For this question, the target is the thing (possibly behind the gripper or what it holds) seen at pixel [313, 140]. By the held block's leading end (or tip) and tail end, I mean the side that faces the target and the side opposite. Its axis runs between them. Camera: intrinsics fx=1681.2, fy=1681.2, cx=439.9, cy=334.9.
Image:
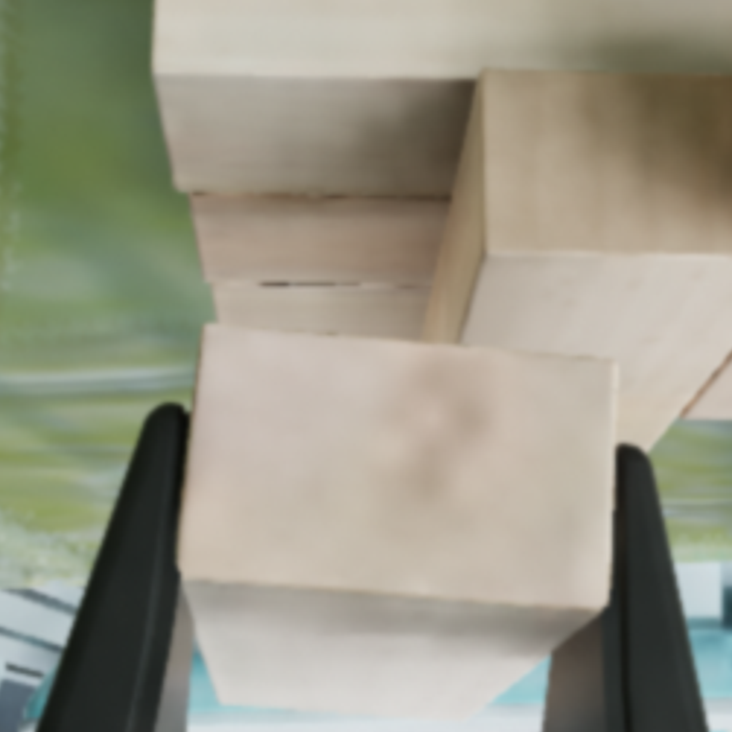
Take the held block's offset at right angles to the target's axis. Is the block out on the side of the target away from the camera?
Yes
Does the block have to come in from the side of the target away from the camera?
Yes
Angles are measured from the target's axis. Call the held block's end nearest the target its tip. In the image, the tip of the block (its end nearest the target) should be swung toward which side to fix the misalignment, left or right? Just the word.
left
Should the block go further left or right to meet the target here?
left
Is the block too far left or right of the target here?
right
